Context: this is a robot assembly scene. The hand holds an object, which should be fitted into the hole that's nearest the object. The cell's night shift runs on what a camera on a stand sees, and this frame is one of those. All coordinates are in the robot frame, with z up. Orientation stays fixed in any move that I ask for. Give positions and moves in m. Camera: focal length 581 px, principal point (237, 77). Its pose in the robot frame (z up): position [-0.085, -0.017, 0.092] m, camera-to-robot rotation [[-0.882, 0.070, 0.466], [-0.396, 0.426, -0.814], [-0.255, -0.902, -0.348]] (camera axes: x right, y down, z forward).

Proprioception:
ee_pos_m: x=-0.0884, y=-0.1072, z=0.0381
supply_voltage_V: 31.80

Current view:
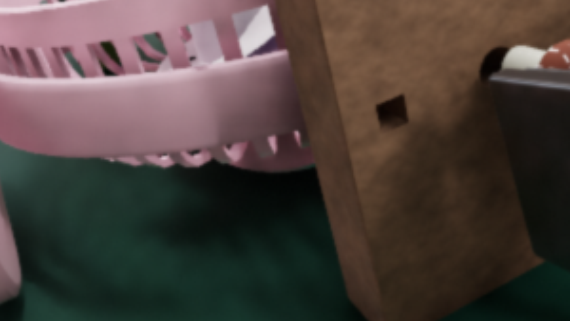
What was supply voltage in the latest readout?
31.80 V
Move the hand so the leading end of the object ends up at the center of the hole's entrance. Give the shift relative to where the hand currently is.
x=0.0033, y=-0.0028, z=-0.0015
